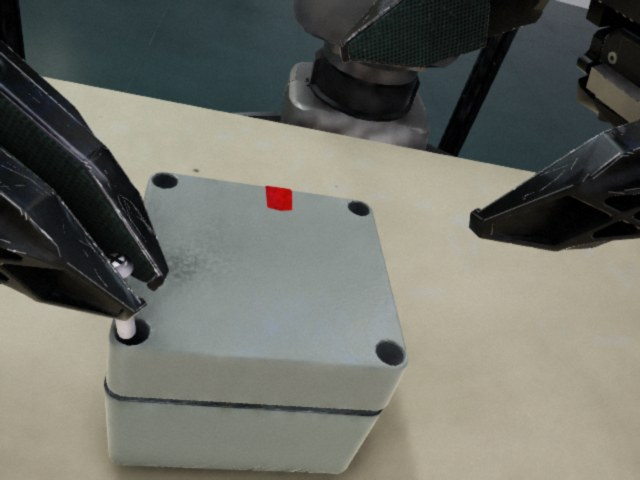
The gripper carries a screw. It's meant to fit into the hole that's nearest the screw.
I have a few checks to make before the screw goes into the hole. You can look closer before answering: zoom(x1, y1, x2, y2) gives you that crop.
zoom(60, 230, 190, 360)
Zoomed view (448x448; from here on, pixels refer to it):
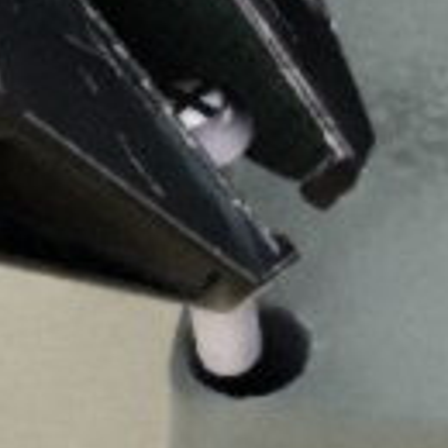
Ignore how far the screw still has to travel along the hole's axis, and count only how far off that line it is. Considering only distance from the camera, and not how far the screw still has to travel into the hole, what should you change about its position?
Move it farther from the camera
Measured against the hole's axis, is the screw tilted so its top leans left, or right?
left
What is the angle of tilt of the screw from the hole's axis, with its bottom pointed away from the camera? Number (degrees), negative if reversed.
-4
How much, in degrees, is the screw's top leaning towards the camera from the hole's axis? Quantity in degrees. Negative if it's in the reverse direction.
-4
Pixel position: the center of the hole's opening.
[249, 349]
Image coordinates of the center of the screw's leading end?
[231, 358]
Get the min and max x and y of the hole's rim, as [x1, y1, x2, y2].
[187, 304, 309, 395]
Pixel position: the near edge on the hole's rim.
[248, 395]
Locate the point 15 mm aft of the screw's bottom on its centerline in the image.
[205, 204]
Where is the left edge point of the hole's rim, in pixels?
[187, 350]
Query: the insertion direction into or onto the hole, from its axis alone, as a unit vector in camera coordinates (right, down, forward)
[-0.24, 0.73, 0.64]
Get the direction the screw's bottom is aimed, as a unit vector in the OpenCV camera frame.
[-0.10, 0.78, 0.62]
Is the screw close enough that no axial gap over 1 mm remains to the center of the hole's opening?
yes
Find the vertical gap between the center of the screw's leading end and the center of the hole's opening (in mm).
1
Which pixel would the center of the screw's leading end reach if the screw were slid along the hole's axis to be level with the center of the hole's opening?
[231, 364]
